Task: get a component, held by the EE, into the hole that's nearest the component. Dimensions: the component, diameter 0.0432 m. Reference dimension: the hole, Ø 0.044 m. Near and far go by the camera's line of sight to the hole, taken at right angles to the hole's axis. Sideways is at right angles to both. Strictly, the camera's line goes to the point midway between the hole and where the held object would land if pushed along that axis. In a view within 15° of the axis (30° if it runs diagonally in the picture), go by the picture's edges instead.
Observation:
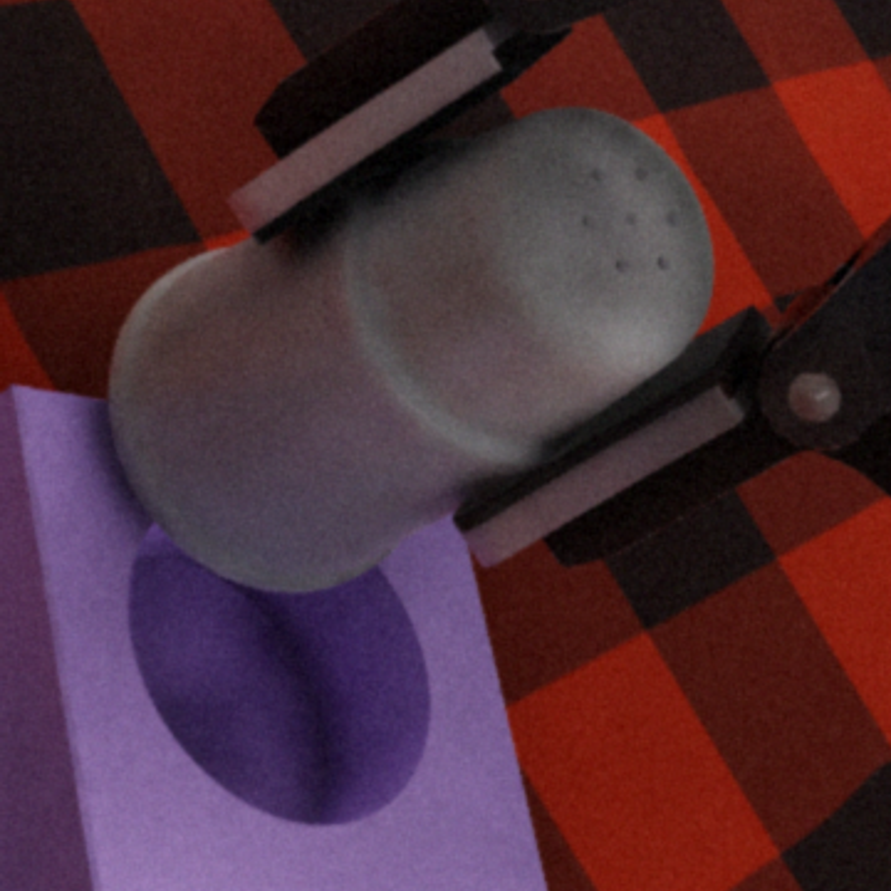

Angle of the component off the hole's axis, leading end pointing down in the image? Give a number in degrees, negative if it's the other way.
-5
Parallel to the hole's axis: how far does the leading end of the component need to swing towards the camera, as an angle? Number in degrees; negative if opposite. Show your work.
If it were straight, the component would be seen about 48° from end-on
It's seen about 35° from end-on
Its rear end leans 48 - 35 = 13° closer to the camera, so its leading end points farther from the camera
=> +13
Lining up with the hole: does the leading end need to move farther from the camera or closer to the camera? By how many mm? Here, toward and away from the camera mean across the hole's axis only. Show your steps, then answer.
Leading end at (267, 422), hole at (285, 651)
Gap along the axis ≈ 6.2 mm
Pushed straight in, it lands at (237, 444)
Its miss has a component of 81.0 px farther from the camera
Scale that way ≈ 5.84 px/mm
Offset = 81.0 / 5.84 = 13.9 mm
=> 13.9 mm closer
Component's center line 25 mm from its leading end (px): (378, 361)
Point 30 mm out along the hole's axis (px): (446, 546)
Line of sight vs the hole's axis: 45 degrees
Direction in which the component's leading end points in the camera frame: [-0.61, 0.27, 0.75]
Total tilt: 14 degrees
